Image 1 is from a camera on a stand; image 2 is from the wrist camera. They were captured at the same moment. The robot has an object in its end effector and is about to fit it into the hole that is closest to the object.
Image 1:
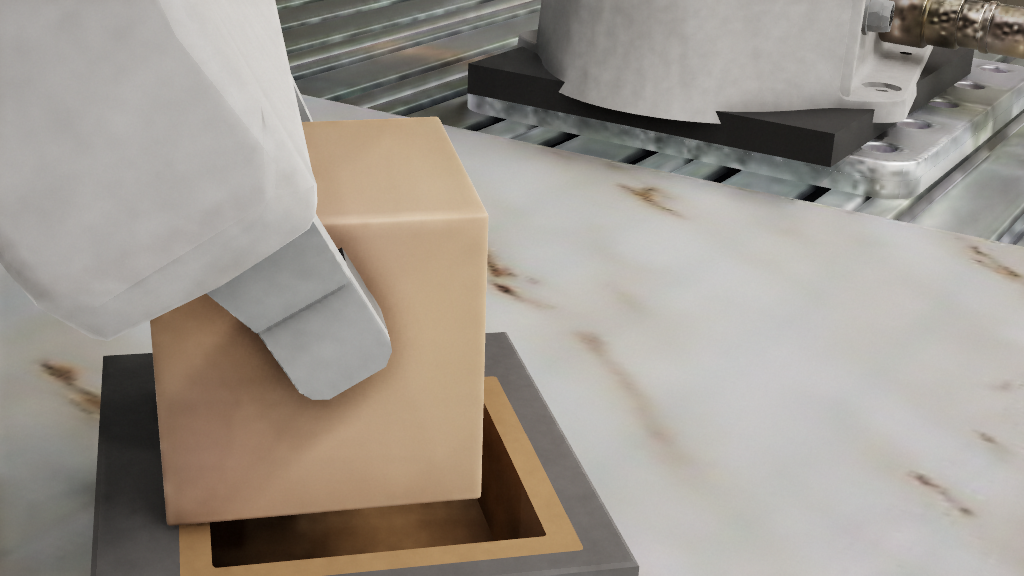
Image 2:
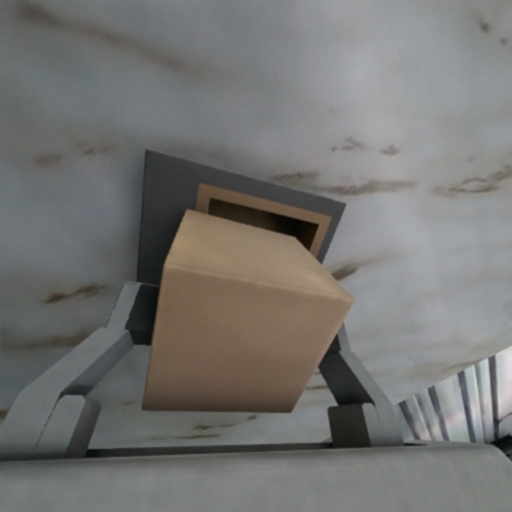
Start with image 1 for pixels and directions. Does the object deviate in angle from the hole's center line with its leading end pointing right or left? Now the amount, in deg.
1.3° right
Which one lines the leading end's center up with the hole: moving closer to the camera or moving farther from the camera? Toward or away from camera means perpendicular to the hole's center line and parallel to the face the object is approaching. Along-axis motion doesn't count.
closer
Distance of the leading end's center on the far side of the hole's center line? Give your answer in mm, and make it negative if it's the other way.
11.1
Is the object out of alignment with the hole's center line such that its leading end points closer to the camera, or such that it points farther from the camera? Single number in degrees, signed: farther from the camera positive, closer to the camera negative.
1.2
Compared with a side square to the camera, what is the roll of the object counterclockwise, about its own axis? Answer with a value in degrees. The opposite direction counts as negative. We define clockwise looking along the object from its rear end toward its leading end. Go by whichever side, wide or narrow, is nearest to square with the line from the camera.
3.1
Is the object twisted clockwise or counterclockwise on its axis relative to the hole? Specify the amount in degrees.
2.2° clockwise
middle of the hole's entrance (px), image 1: (361, 467)
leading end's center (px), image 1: (317, 435)
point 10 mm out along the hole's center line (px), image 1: (361, 423)
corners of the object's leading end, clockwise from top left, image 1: (173, 379), (437, 361), (483, 499), (167, 527)
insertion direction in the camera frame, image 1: [-0.04, 0.92, 0.38]
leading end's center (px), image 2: (230, 271)
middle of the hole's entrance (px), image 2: (253, 262)
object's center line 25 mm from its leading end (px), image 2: (233, 297)
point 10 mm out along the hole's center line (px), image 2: (256, 270)
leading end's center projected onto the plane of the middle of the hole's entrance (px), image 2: (230, 270)
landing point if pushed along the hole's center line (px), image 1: (317, 441)
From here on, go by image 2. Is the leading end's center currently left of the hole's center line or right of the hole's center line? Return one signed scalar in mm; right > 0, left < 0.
-14.1
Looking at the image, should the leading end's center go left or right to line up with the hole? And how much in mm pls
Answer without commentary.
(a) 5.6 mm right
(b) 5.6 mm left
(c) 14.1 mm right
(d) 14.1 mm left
c
